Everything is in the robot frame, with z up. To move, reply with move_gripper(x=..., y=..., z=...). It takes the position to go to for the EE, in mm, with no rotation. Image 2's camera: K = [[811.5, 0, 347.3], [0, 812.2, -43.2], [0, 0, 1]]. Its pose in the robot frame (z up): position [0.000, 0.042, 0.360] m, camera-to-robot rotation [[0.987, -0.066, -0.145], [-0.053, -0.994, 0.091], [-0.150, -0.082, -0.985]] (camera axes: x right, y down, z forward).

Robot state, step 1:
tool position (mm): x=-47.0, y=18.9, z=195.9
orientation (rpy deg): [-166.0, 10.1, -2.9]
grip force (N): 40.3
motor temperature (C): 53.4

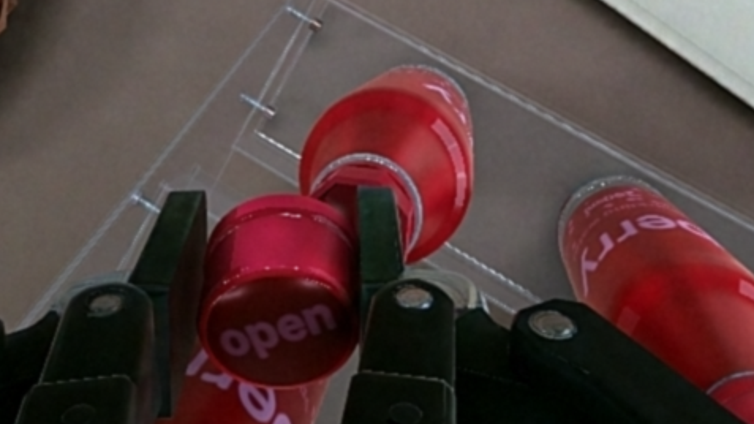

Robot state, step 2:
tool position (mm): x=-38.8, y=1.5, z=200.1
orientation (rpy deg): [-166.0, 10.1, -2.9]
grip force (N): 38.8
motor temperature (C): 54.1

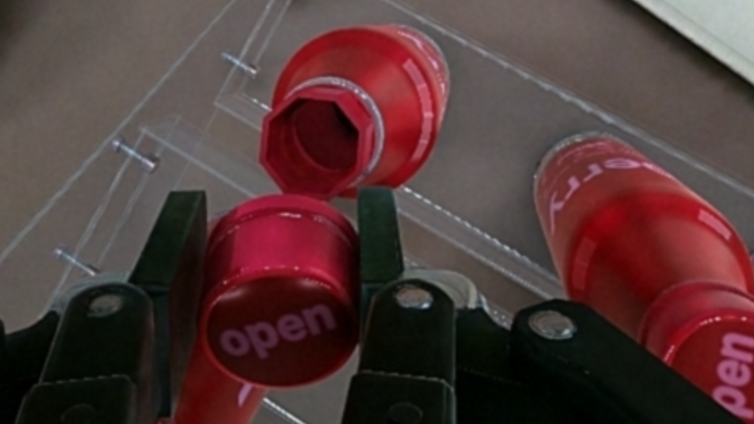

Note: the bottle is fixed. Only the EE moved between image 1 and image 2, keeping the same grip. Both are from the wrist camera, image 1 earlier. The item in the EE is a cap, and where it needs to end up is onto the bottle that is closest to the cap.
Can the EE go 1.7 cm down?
move_gripper(x=-38.8, y=1.5, z=183.1)
